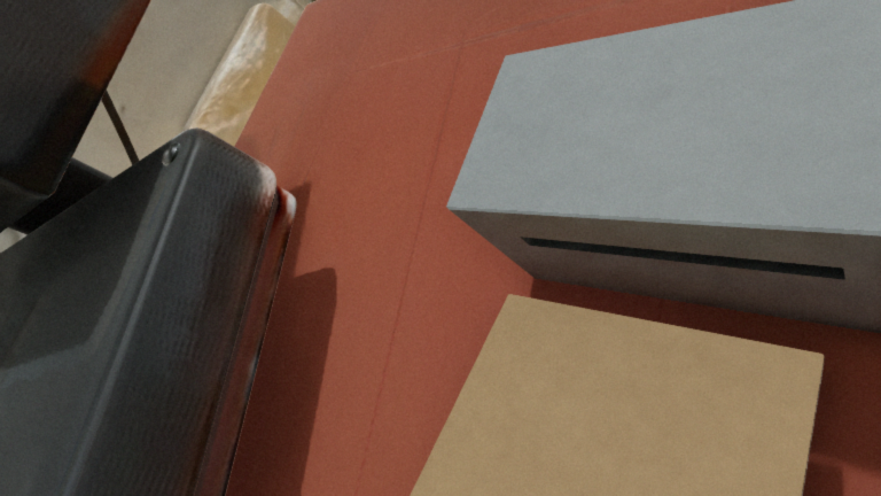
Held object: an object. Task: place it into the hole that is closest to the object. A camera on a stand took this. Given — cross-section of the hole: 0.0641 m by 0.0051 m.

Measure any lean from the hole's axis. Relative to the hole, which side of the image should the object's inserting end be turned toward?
Left

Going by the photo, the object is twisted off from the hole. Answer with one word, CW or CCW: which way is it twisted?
CW

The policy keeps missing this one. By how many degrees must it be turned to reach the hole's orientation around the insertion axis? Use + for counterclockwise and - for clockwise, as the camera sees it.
4°

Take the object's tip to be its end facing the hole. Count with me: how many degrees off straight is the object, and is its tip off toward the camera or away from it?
14 degrees, away from the camera.

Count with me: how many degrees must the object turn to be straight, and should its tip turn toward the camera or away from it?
14 degrees, toward the camera.

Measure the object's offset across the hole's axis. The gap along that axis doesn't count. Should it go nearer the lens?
Yes

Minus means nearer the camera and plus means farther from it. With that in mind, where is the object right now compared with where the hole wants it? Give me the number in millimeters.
+2.7 mm

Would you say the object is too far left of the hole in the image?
No
